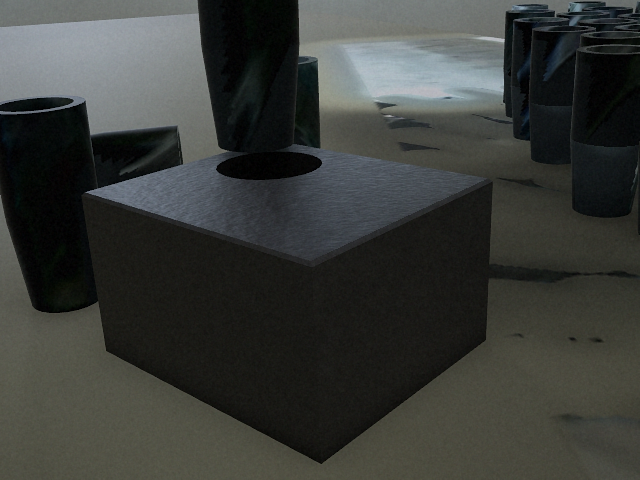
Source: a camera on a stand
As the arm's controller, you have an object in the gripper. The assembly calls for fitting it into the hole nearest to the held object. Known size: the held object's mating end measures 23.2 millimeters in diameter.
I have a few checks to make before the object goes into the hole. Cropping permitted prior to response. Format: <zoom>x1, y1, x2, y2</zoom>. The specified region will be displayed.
<zoom>130, 0, 410, 280</zoom>
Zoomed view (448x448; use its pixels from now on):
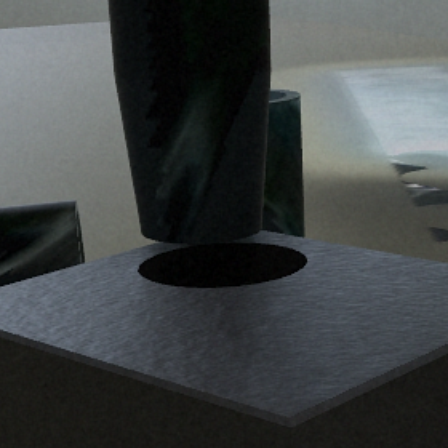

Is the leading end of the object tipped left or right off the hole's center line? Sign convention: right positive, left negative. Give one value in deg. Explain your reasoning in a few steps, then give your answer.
Leading end at (201, 229)
30 mm back along its center line: (190, 29)
If it were straight, that would be at (187, 30)
The difference has a component of 3.3 px right
At about 6.81 px/mm, that's 3.3 / 6.81 = 0.5 mm
Its rear end leans asin(0.5 / 30) = 1° that way, so its leading end points left
Final answer: -1

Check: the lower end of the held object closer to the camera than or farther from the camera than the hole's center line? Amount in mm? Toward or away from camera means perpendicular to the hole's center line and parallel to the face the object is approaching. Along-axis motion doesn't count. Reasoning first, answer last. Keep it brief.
Leading end at (201, 229), hole at (222, 263)
Gap along the axis ≈ 2.0 mm
Pushed straight in, it lands at (202, 242)
Its miss has a component of 22.5 px farther from the camera
Scale that way ≈ 1.67 px/mm
Offset = 22.5 / 1.67 = 13.5 mm
Final answer: farther, 13.5 mm
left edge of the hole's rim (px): (137, 269)
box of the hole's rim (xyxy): [137, 242, 307, 288]
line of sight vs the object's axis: 77 degrees
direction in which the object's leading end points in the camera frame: [0.02, 0.94, 0.35]
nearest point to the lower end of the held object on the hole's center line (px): (222, 250)
